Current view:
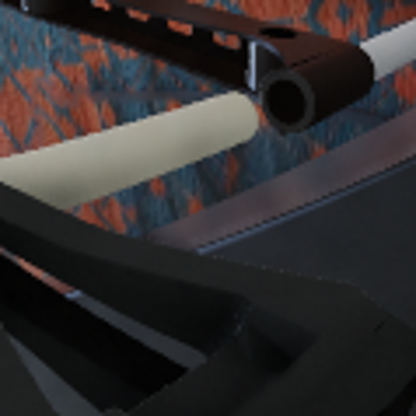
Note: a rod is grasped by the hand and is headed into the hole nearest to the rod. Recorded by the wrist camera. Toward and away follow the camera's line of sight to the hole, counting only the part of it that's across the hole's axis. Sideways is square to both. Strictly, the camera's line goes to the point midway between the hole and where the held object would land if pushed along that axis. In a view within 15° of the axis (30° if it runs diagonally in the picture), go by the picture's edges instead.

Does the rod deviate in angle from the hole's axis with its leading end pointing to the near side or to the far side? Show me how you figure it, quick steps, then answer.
Leading end at [236, 116]
50 mm back along its center line: [93, 166]
If it were straight, that would be at [89, 175]
The difference has a component of 7.0 px to the near side
At about 2.72 px/mm, that's 7.0 / 2.72 = 2.6 mm
Its tail end leans asin(2.6 / 50) = 3° that way, so its leading end points to the far side
Final answer: far side
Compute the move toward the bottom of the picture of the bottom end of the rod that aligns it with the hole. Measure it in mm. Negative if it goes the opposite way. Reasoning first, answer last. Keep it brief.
Leading end at [236, 116], hole at [286, 101]
Gap along the axis ≈ 22.0 mm
Pushed straight in, it lands at [286, 95]
Its miss has a component of 5.6 px toward the top of the picture
Scale that way ≈ 3.51 px/mm
Offset = 5.6 / 3.51 = 1.6 mm
Final answer: 1.6
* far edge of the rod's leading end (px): [219, 124]
